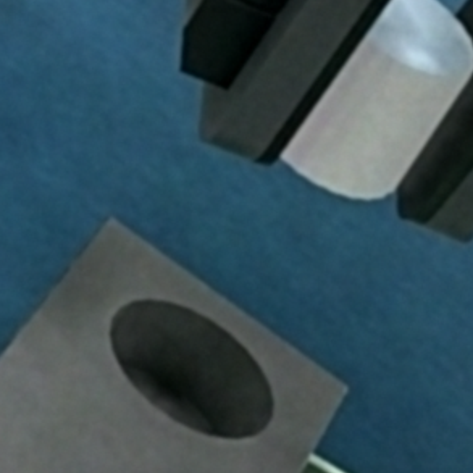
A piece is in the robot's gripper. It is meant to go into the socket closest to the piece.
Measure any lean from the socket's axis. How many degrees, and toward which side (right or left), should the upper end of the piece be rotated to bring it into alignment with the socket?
3° to the right

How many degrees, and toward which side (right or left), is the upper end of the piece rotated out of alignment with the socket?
3° to the left

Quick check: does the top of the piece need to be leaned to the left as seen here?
No.

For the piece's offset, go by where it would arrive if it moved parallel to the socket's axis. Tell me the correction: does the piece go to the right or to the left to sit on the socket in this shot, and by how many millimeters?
To the right, 2.6 millimeters

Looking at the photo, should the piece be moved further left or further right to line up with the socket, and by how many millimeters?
Further right, 2.6 mm

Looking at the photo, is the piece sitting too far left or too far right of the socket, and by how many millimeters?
Too far left, 2.6 mm

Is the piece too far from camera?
Yes

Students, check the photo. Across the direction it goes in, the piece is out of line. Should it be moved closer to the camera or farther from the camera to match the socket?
Closer

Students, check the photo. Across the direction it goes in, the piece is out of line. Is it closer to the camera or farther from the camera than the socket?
Farther
